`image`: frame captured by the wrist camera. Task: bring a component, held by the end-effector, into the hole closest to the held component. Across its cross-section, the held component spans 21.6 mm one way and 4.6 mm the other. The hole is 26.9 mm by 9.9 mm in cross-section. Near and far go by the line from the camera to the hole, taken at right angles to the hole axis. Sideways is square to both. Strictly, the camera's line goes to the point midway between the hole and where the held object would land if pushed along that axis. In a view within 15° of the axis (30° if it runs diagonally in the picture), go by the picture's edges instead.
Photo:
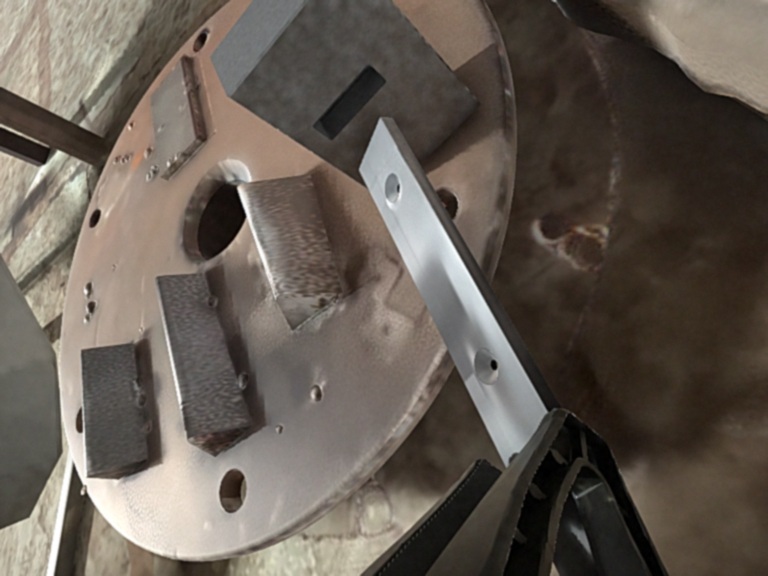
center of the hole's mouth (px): [349, 103]
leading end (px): [374, 144]
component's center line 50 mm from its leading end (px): [436, 260]
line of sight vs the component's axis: 46°
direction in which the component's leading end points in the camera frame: [-0.36, -0.78, 0.51]
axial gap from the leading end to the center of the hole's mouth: 12.4 mm
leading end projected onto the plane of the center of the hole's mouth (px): [360, 123]
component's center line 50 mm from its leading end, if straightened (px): [445, 248]
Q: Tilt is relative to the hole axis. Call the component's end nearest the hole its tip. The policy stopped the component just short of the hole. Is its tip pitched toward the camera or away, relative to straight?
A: Its tip is pitched toward the camera.
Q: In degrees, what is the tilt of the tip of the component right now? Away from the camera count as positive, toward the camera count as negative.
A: -3°
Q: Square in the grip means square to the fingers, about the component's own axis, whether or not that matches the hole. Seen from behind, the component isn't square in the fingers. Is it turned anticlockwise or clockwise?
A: anticlockwise
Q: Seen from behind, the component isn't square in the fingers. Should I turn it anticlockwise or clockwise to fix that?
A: clockwise
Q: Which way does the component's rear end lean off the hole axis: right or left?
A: left
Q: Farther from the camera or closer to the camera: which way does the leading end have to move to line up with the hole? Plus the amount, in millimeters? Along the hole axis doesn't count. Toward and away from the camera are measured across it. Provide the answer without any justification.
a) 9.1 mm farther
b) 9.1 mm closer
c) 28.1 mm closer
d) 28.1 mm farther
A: b
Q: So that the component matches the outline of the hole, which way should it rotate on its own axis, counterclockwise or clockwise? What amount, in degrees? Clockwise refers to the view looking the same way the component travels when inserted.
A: clockwise, 30°
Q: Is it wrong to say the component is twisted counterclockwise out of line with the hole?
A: No
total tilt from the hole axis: 5°
